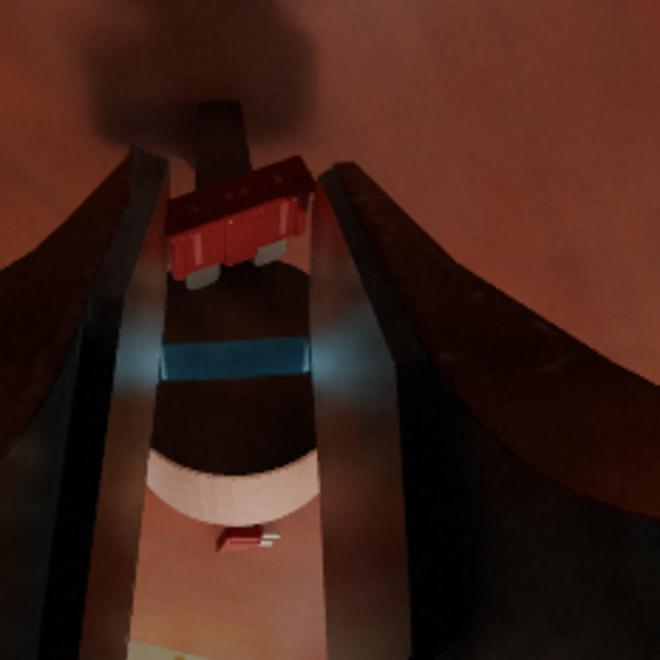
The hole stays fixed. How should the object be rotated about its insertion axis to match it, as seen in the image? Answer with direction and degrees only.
clockwise 20.0 degrees
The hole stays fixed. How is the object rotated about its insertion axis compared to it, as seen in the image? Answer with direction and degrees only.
counterclockwise 20.0 degrees
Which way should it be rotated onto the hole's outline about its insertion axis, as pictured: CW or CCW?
CW
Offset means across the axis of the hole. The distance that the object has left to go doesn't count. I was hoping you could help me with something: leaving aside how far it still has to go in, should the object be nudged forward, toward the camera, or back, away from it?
forward
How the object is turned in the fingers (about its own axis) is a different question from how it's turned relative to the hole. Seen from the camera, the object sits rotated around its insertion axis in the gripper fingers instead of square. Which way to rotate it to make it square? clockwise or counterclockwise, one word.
clockwise
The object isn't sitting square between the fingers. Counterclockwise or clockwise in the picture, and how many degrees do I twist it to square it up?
Clockwise, 24.4°
